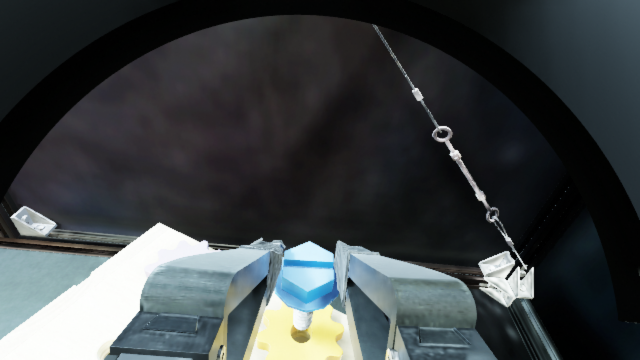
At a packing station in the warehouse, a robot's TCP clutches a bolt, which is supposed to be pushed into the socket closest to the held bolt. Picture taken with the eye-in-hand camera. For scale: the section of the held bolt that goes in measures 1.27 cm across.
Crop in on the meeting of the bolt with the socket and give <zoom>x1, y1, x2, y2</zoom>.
<zoom>270, 260, 370, 360</zoom>
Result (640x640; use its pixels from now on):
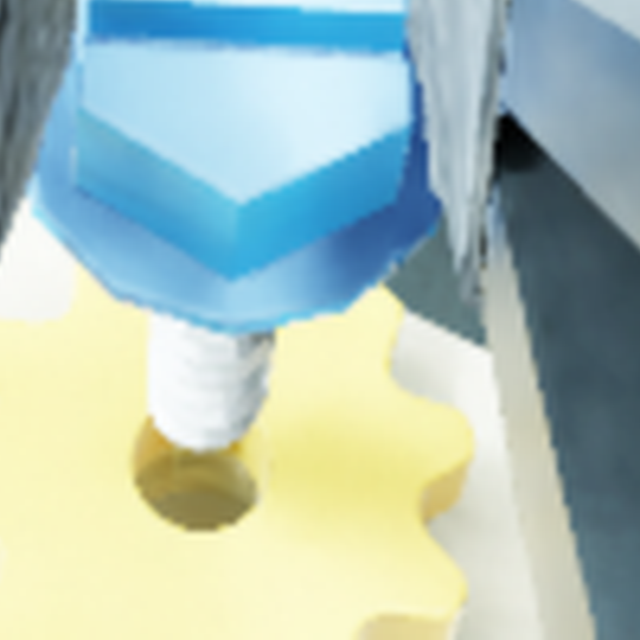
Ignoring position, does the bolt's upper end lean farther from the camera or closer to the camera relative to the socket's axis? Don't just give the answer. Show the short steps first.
Lower end at [208, 387]
50 mm back along its center line: [241, 92]
If it were straight, that would be at [263, 39]
The difference has a component of 53.3 px closer to the camera
At about 10.58 px/mm, that's 53.3 / 10.58 = 5.0 mm
Its upper end leans asin(5.0 / 50) = 6° that way, so its lower end points farther from the camera
Answer: Closer
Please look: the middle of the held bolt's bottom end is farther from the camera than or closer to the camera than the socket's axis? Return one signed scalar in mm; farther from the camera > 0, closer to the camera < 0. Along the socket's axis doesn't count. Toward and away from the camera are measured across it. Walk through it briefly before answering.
Lower end at [208, 387], socket at [201, 460]
Gap along the axis ≈ 12.5 mm
Pushed straight in, it lands at [197, 458]
Its miss has a component of 0.9 px farther from the camera
Scale that way ≈ 10.14 px/mm
Offset = 0.9 / 10.14 = 0.1 mm
Answer: +0.1
